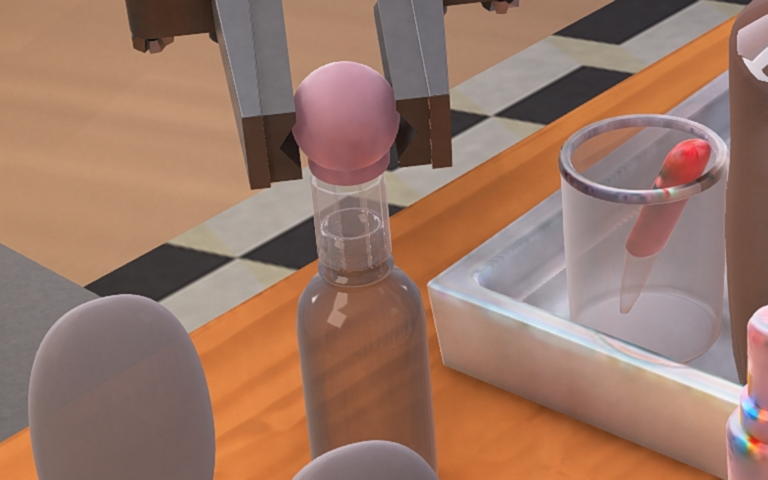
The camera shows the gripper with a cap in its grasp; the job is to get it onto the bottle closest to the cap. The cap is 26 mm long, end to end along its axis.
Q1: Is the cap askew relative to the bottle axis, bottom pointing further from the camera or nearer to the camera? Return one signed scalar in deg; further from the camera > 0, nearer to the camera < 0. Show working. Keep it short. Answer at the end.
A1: If it were straight, the cap would be seen about 61° from end-on
It's seen about 53° from end-on
Its tail end leans 61 - 53 = 8° nearer to the camera, so its bottom points further from the camera
=> +8

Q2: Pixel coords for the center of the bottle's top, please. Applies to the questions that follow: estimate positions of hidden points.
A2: [347, 176]

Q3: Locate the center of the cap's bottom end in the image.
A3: [349, 161]

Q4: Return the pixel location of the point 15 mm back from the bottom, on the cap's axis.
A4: [344, 109]

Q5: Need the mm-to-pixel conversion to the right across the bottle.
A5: 4.2

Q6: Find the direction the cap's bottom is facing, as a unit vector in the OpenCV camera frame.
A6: [0.07, 0.77, 0.63]

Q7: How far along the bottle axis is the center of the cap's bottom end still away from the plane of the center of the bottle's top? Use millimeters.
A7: 4.0 mm

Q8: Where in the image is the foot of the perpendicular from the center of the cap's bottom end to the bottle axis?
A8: [346, 161]

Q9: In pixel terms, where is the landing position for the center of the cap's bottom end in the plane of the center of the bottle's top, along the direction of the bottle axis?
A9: [350, 176]

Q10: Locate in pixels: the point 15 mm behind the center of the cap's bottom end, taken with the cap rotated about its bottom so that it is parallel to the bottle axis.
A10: [343, 104]
